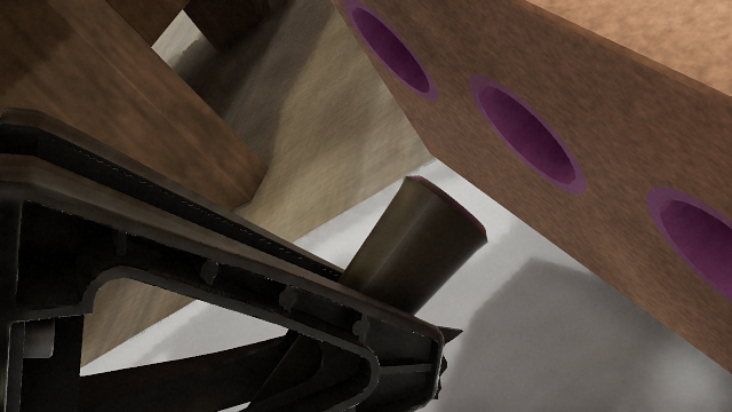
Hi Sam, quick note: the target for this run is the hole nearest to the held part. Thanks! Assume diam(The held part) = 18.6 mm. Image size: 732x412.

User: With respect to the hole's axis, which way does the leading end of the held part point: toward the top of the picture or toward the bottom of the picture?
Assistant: Up

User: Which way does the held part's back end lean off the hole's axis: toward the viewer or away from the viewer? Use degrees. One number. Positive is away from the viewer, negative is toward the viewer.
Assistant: 4

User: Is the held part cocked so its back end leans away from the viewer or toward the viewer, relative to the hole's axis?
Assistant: Away

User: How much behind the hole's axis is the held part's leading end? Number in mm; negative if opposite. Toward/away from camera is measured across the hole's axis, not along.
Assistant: -0.3

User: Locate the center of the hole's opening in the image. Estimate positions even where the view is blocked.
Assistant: (525, 135)

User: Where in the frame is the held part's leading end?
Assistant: (454, 200)

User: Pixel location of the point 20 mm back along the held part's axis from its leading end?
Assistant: (382, 287)

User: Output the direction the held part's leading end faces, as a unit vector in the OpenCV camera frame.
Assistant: [0.63, -0.77, 0.04]

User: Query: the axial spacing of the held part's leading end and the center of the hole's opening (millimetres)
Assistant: 17.6

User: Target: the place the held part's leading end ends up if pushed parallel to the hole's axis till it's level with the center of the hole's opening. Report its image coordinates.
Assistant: (524, 133)

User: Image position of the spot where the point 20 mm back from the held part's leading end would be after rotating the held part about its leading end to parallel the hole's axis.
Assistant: (372, 278)
